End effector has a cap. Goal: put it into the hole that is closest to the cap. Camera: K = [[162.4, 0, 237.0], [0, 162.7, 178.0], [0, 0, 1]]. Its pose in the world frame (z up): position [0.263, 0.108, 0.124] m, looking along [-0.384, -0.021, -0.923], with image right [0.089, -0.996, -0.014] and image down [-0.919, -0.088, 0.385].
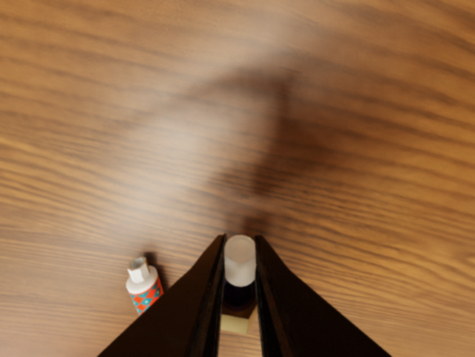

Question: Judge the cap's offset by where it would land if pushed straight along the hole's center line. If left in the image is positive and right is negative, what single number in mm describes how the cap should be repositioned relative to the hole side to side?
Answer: +1.6 mm
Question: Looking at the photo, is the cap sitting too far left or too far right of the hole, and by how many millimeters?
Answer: Too far right, 1.6 mm
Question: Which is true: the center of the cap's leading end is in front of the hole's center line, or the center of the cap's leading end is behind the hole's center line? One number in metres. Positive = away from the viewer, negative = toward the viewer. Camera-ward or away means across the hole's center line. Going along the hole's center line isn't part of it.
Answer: 0.0020
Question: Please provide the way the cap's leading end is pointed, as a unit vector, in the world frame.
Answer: [-0.99, -0.09, -0.13]
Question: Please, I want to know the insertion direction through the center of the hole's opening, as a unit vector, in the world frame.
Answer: [-0.97, -0.07, -0.22]
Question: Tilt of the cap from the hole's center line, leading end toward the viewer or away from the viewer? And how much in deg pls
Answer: 4.7° toward
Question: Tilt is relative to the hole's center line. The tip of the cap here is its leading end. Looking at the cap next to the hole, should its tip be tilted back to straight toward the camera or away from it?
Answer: Its tip should be tilted back away from the camera.
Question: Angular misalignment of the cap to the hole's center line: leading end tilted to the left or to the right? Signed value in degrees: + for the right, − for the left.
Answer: 0.7
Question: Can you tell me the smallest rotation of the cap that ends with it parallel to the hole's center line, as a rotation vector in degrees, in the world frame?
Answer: [0, -5, -1]
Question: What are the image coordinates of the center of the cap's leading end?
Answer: x=240, y=269
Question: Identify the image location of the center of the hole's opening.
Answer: x=236, y=286
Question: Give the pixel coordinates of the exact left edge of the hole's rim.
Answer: x=220, y=285
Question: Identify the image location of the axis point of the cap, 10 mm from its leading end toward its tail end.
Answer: x=240, y=257
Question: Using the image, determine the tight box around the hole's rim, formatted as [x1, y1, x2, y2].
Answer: [220, 270, 253, 306]
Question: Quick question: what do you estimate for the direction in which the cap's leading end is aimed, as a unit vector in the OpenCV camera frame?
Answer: [0.00, 0.86, 0.50]
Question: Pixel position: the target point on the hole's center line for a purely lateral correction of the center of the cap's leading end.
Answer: x=237, y=272
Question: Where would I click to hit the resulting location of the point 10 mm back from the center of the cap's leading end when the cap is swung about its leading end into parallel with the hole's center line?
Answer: x=240, y=258
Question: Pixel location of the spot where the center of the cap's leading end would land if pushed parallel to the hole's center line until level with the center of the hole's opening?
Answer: x=239, y=283
